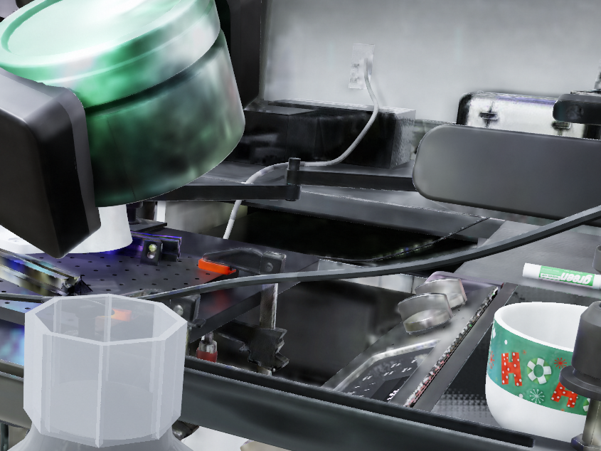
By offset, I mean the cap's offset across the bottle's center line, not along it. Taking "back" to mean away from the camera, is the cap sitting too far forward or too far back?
too far forward
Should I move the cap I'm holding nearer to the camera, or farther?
I should move it farther.
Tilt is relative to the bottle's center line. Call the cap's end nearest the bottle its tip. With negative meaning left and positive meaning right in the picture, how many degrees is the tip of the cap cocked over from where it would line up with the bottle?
19°
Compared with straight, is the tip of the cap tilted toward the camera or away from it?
The tip is tilted 20° away from the camera.
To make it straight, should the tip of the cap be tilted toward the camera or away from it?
The tip should be tilted 20° toward the camera.
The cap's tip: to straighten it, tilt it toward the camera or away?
Toward, by 20°.
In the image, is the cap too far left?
No
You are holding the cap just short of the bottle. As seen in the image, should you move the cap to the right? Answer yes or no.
No
